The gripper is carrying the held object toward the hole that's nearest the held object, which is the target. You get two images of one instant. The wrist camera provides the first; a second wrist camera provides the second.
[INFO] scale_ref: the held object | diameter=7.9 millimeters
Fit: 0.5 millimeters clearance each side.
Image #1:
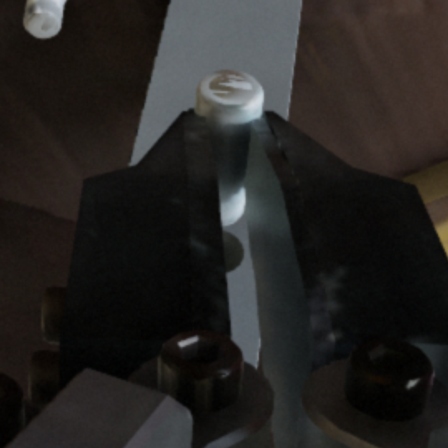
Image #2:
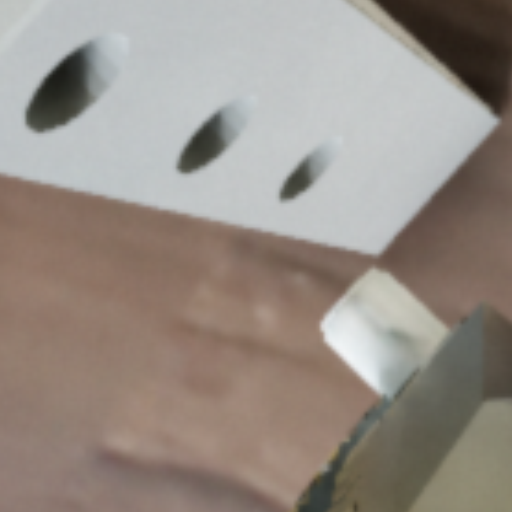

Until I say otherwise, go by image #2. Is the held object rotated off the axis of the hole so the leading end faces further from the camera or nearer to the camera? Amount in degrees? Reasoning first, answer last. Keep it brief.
If it were straight, the held object would be seen about 78° from end-on
It's seen about 84° from end-on
Its rear end leans 84 - 78 = 6° further from the camera, so its leading end points nearer to the camera
=> nearer, 6°
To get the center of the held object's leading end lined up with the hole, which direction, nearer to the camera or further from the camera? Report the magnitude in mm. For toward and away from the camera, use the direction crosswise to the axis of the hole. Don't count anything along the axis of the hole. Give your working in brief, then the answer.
Image #2: leading end at [348, 297], hole at [217, 134]
Image #1: leading end at [217, 210], hole at [214, 251]
Let g be the gap along the axis, d the offset away from image #2's camera, and s the offset to the right in image #2
s ≈ -1.7 mm
In image #2 it looks 15.5 mm out along the axis: 0.95 g + 0.33 d = 15.5
In image #1 it looks 5.3 mm out along the axis: 0.65 g + 0.75 d + 0.15 s = 5.3
Solving: g = 19.7 mm, d = -9.6 mm
=> further, 9.6 mm
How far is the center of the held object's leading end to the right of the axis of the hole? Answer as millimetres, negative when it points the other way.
-1.7
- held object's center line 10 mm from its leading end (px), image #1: [224, 150]
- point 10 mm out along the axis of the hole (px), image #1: [219, 206]
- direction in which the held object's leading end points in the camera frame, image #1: [-0.02, 0.70, 0.71]
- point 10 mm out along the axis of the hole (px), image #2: [298, 216]
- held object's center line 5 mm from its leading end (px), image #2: [397, 345]
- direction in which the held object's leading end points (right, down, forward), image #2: [-0.72, -0.64, 0.27]
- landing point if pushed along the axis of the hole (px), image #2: [174, 120]
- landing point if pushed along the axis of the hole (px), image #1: [207, 302]
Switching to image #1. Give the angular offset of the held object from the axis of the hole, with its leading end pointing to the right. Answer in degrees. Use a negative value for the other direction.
1
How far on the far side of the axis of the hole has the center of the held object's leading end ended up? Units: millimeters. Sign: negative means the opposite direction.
-9.8
